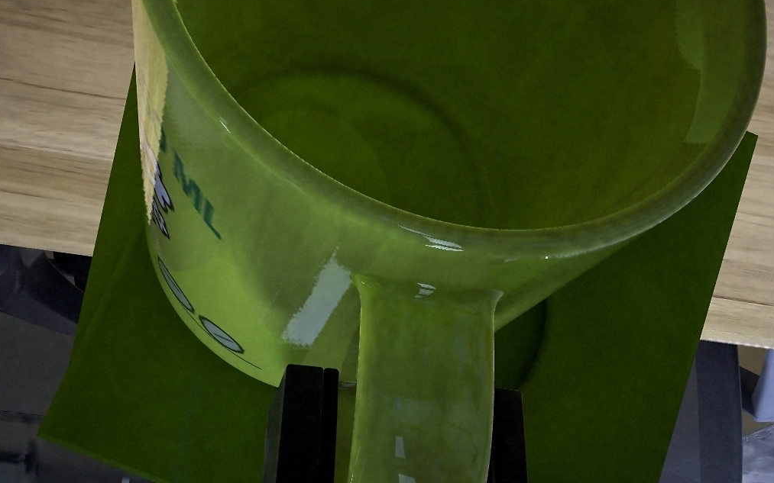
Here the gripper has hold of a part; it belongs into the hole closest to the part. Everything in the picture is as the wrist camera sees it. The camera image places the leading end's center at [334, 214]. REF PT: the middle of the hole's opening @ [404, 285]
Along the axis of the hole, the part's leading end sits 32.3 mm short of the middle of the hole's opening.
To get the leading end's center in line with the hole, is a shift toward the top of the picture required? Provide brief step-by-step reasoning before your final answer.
Leading end at [334, 214], hole at [404, 285]
Gap along the axis ≈ 32.3 mm
Pushed straight in, it lands at [324, 242]
Its miss has a component of 40.5 px toward the top of the picture
Scale that way ≈ 3.71 px/mm
Offset = 40.5 / 3.71 = 10.9 mm
=> No

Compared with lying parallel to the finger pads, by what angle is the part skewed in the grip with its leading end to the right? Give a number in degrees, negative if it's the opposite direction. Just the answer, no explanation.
-1

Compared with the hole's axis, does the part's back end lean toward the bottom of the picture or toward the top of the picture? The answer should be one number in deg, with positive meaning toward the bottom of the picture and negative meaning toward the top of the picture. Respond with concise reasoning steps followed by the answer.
Leading end at [334, 214]
50 mm back along its center line: [389, 108]
If it were straight, that would be at [360, 149]
The difference has a component of 43.2 px toward the top of the picture
At about 5.51 px/mm, that's 43.2 / 5.51 = 7.8 mm
Its back end leans asin(7.8 / 50) = 9° that way, so its leading end points toward the bottom of the picture
=> -9

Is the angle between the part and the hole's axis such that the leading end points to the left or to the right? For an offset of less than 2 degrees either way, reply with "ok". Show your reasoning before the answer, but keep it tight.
Leading end at [334, 214]
50 mm back along its center line: [389, 108]
If it were straight, that would be at [360, 149]
The difference has a component of 29.9 px to the right
At about 5.74 px/mm, that's 29.9 / 5.74 = 5.2 mm
Its back end leans asin(5.2 / 50) = 6° that way, so its leading end points to the left
=> Left

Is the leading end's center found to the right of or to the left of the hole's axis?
Left

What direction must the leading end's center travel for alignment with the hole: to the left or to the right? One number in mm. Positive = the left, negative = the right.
-21.5
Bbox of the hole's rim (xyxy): [241, 131, 559, 451]
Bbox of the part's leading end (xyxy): [145, 55, 507, 397]
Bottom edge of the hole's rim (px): [405, 451]
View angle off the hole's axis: 13 degrees
